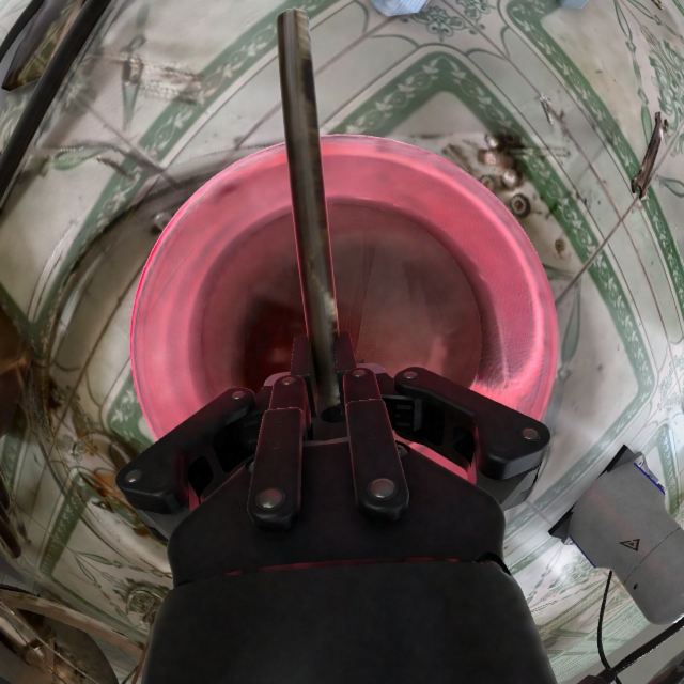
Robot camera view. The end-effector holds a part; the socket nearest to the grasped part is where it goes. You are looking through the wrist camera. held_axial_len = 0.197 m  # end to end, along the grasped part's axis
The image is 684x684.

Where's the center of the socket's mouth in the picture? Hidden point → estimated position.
(336, 414)
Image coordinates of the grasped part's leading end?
(331, 403)
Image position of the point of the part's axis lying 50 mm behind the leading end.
(320, 309)
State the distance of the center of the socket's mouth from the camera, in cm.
17.7 cm
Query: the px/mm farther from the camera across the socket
1.0
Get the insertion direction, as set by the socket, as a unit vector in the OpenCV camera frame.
[0.07, 0.95, 0.30]
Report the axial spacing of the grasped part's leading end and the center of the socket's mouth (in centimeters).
0.6 cm
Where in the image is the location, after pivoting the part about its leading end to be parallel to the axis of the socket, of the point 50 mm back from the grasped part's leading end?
(323, 307)
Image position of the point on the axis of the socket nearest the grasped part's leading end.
(335, 404)
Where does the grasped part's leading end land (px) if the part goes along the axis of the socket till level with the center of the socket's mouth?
(332, 413)
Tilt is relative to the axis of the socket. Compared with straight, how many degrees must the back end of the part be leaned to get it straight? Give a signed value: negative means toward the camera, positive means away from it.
+4°
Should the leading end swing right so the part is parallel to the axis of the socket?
No
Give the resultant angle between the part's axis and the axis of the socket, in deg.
4°
